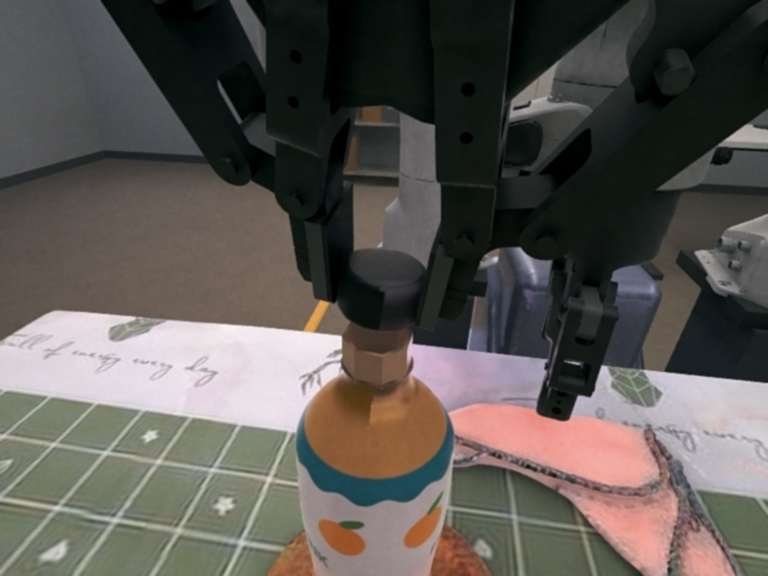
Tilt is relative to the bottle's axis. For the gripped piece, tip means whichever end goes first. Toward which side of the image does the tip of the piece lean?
Left

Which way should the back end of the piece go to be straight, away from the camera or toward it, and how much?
Away from the camera, 3 degrees.

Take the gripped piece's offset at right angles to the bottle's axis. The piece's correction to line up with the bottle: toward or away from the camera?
Toward

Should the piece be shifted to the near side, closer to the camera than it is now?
Yes
